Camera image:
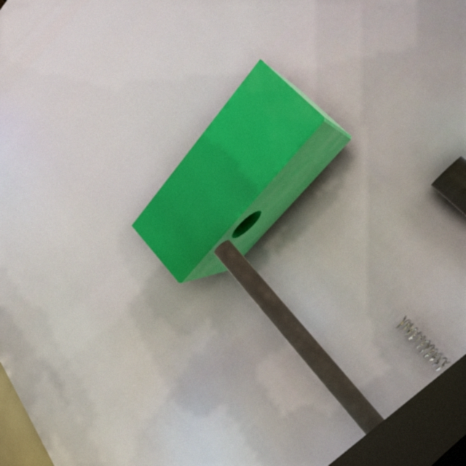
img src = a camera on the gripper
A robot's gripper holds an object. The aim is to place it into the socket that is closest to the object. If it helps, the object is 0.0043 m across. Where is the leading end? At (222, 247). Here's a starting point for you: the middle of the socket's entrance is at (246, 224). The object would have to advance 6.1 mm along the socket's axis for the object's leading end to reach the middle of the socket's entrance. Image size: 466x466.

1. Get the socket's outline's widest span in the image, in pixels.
39

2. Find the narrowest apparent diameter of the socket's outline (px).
11

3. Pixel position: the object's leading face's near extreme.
(219, 244)

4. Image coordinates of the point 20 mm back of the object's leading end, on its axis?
(283, 319)

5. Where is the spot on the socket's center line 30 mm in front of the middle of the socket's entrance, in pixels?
(326, 311)

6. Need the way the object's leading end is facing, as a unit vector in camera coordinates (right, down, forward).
[-0.62, -0.71, 0.34]

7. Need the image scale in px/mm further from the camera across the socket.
1.0

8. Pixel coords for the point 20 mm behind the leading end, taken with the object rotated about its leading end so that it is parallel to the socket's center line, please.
(285, 318)

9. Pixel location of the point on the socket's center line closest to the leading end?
(262, 241)

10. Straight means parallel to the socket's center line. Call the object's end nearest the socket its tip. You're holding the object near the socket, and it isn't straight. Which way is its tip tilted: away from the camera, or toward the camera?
away

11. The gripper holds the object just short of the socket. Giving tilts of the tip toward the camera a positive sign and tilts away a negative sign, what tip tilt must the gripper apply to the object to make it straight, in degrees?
+4°

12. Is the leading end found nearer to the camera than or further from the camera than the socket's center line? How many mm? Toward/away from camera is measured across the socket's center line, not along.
21 mm nearer

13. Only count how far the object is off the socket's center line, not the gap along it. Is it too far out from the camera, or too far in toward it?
Too far in toward the camera, 21 mm.

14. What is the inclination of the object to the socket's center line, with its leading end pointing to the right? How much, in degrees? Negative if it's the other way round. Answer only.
1

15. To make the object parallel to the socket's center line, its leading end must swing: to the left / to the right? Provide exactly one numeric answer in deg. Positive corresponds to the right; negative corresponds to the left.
-1

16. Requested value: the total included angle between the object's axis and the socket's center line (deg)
4
